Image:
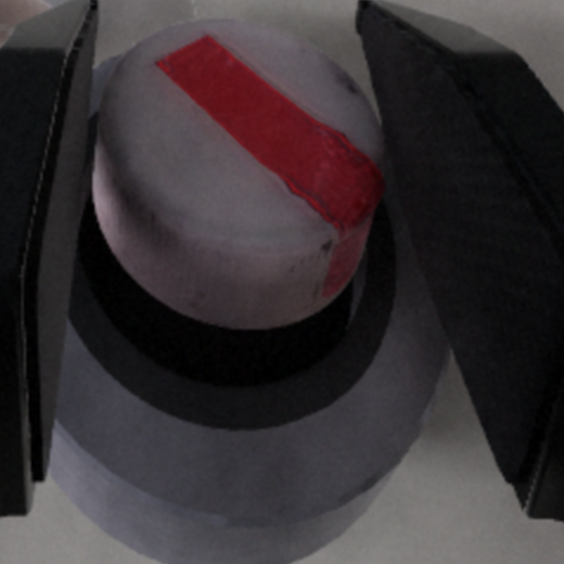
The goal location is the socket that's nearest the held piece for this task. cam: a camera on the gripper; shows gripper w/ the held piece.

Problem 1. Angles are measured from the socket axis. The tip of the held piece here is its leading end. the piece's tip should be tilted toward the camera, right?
no
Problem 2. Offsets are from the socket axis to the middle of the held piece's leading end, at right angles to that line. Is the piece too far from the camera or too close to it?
Too far from the camera, by 1.8 mm.
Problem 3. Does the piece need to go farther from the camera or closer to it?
Closer to the camera, by 1.8 mm.
